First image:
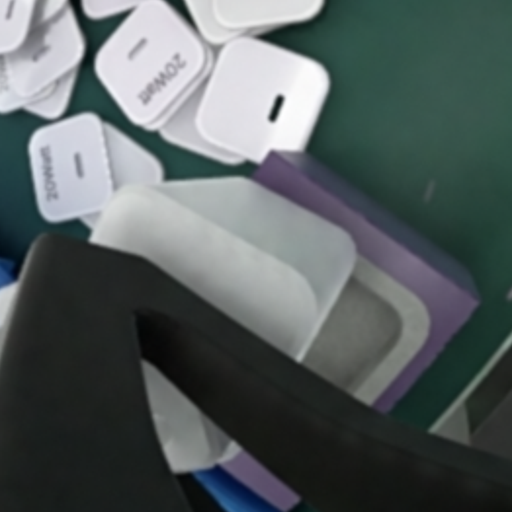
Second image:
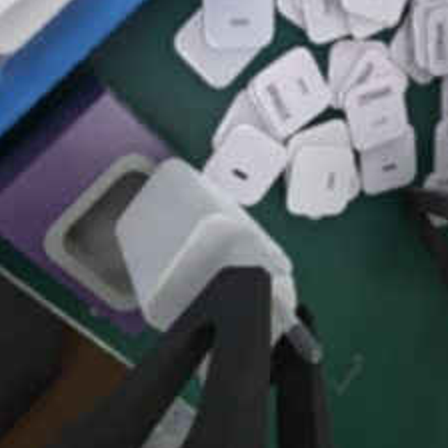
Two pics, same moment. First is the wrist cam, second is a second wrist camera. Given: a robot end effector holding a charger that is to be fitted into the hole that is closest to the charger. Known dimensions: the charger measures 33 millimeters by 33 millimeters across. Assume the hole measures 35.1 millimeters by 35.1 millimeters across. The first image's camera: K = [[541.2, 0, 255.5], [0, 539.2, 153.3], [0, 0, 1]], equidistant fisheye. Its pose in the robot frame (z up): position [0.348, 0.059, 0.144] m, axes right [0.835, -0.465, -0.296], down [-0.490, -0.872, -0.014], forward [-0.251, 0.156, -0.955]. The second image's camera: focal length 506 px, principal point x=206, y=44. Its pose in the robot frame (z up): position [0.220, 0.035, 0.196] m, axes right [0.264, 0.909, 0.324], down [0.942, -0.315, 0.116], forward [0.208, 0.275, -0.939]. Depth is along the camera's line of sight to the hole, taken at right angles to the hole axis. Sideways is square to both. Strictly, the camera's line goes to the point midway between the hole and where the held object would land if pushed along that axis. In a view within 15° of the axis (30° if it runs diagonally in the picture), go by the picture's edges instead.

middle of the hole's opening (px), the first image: x=298, y=335
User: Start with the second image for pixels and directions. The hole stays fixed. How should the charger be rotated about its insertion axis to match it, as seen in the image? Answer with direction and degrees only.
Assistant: clockwise 8 degrees
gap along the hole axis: 2 mm
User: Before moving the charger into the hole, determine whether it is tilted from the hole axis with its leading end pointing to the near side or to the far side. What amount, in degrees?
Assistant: 0°
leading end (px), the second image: x=175, y=216
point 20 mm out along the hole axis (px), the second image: x=143, y=264
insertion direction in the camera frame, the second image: [-0.32, -0.12, 0.94]
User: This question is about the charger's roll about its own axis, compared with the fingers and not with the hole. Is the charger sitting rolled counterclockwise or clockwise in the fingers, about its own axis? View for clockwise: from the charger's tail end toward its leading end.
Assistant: counterclockwise
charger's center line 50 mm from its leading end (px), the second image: x=230, y=304
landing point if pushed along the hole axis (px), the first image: x=263, y=270
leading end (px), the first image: x=260, y=272
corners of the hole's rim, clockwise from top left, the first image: x=279, y=222, x=415, y=321, x=315, y=436, x=193, y=342
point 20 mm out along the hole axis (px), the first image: x=274, y=368
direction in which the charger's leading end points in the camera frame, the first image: [0.29, 0.02, 0.96]
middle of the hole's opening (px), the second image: x=130, y=233
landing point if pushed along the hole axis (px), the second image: x=174, y=213
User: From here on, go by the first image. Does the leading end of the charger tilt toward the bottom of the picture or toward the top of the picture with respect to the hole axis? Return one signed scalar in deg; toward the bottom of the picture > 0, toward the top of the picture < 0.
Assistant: 0
